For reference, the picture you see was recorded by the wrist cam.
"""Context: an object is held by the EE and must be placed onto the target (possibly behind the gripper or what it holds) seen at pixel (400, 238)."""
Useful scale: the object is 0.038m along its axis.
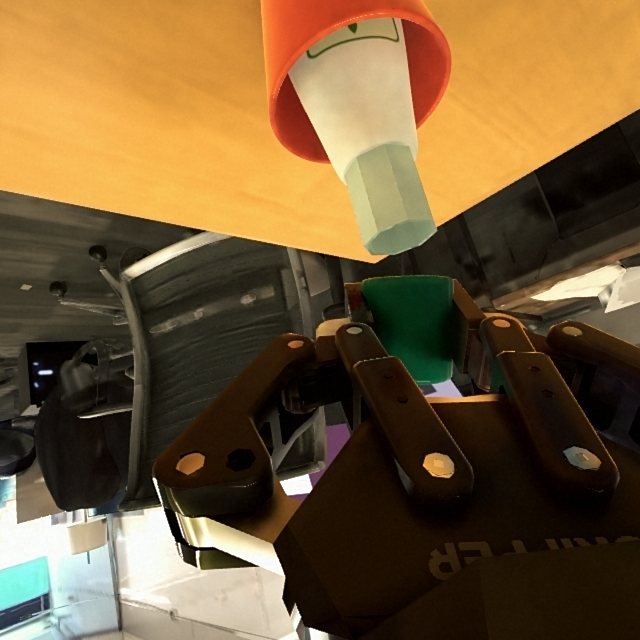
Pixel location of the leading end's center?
(406, 278)

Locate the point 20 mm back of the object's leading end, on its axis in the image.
(406, 330)

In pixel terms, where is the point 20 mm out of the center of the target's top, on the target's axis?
(415, 286)

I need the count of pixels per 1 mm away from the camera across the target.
1.0

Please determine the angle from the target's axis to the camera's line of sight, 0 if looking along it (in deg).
67

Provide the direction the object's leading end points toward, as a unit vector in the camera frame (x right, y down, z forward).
[-0.02, -1.00, -0.03]

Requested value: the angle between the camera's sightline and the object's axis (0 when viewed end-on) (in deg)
86

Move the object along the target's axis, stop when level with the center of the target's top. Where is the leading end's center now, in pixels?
(395, 243)

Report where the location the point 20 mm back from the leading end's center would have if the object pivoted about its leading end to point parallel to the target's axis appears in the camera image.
(421, 327)

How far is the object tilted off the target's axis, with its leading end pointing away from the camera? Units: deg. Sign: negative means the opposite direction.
-14

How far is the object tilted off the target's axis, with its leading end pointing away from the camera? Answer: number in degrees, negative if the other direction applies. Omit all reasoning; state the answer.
-14

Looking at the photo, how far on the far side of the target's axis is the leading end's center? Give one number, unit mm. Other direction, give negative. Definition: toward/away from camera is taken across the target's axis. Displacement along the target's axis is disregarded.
3.0

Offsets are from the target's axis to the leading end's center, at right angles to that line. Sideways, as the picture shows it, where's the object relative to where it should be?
Too far left

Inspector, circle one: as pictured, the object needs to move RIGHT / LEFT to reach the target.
Right

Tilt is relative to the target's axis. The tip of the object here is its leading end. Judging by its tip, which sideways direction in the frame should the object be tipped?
Left

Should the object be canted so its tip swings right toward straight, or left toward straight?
Left
